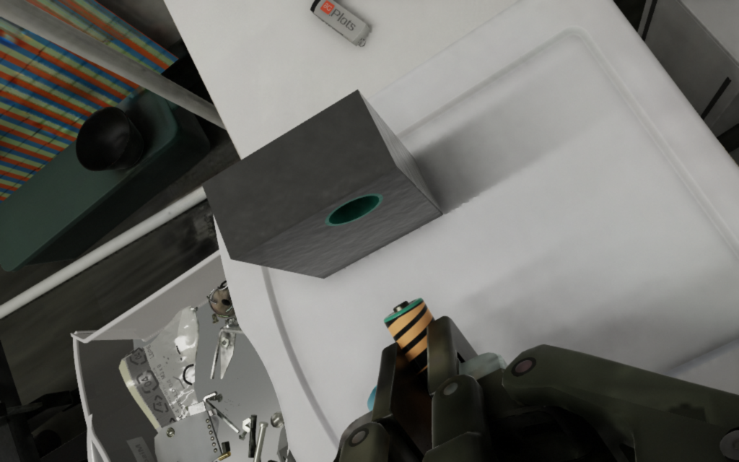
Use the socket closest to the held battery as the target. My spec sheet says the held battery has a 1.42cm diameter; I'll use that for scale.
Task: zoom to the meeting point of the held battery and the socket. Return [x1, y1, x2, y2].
[260, 160, 520, 420]
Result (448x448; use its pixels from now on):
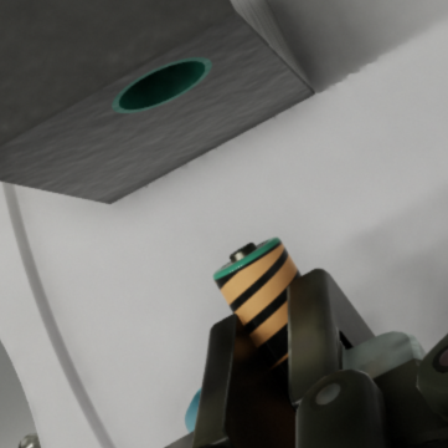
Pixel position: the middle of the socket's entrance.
(162, 86)
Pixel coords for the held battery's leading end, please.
(240, 248)
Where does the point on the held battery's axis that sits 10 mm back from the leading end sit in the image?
(269, 296)
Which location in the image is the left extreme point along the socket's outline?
(119, 106)
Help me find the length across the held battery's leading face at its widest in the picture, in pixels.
74 px
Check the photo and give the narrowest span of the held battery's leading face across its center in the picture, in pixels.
5 px
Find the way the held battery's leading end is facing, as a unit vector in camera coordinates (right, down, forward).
[-0.51, -0.86, 0.08]
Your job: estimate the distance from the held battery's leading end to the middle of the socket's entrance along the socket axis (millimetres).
33.0 mm
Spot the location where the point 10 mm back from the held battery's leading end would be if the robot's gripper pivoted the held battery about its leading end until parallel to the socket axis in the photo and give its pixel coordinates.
(264, 299)
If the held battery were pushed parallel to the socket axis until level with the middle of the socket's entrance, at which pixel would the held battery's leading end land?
(167, 92)
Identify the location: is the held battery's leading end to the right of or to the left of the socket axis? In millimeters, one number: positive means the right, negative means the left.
+0.4
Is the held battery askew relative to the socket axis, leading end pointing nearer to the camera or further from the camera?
Nearer
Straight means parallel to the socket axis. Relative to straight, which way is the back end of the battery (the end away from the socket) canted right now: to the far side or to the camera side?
Far side
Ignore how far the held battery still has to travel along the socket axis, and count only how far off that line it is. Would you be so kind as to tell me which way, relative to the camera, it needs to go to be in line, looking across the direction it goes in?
Toward the camera
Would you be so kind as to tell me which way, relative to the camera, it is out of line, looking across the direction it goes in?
Away from the camera
